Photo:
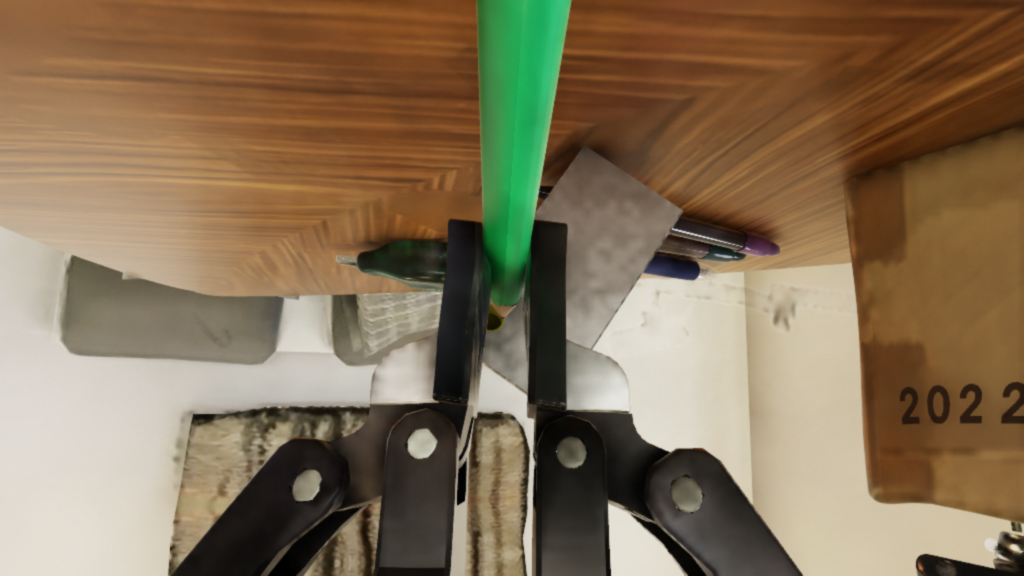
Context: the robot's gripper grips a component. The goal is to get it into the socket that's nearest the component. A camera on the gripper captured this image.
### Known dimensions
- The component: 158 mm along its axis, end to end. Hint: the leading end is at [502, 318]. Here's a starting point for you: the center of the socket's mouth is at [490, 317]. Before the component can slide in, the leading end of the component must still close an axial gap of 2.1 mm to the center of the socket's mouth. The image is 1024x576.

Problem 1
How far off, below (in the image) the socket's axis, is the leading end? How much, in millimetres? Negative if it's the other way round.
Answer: 0.3
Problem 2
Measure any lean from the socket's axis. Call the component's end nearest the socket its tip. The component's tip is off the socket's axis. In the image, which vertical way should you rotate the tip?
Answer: Up
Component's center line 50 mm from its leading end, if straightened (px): [508, 287]
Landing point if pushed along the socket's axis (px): [502, 319]
